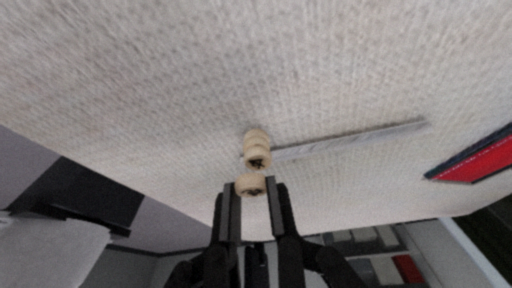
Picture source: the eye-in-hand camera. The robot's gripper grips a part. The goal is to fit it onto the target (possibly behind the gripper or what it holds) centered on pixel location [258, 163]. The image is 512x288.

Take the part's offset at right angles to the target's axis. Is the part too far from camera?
No
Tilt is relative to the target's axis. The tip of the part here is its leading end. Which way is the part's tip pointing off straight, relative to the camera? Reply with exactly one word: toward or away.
toward
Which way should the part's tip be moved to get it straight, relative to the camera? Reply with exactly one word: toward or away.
away
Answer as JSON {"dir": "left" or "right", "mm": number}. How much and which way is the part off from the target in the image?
{"dir": "left", "mm": 6}
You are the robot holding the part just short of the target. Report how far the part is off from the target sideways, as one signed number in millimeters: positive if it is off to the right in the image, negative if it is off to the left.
-6 mm
